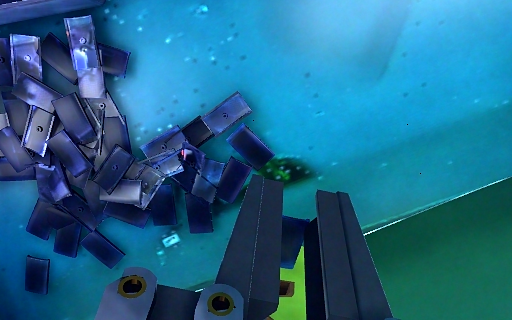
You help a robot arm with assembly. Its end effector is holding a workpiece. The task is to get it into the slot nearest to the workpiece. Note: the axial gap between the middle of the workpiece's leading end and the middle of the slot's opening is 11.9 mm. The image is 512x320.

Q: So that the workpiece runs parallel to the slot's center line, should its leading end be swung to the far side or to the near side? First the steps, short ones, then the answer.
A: If it were straight, the workpiece would be seen about 32° from end-on
It's seen about 45° from end-on
Its back end leans 45 - 32 = 13° to the far side, so its leading end points to the near side
Answer: Far side
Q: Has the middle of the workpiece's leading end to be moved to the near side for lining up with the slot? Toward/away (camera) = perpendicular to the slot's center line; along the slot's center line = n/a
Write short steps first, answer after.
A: Leading end at (275, 265), slot at (268, 286)
Gap along the axis ≈ 11.9 mm
Pushed straight in, it lands at (272, 278)
Its miss has a component of 8.4 px to the far side
Scale that way ≈ 2.01 px/mm
Offset = 8.4 / 2.01 = 4.2 mm
Answer: Yes
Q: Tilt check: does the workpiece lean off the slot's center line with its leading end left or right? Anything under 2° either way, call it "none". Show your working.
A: Leading end at (275, 265)
20 mm back along its center line: (286, 231)
If it were straight, that would be at (283, 239)
The difference has a component of 1.0 px right
At about 2.49 px/mm, that's 1.0 / 2.49 = 0.4 mm
Its back end leans asin(0.4 / 20) = 1° that way, so its leading end points left
Answer: none
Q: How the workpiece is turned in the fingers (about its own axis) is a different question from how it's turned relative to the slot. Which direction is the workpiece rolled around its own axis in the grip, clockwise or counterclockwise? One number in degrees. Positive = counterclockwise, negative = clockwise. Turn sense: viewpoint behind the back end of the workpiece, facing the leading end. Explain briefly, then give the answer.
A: Across its leading end, its midline runs from (258, 261) to (292, 268)
Square in the fingers, that would run from (258, 261) to (292, 268)
So it's rolled about 0°
Answer: 0
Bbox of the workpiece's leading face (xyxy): [259, 260, 292, 270]
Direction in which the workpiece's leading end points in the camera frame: [-0.19, 0.84, 0.51]
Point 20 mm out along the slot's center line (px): (275, 263)
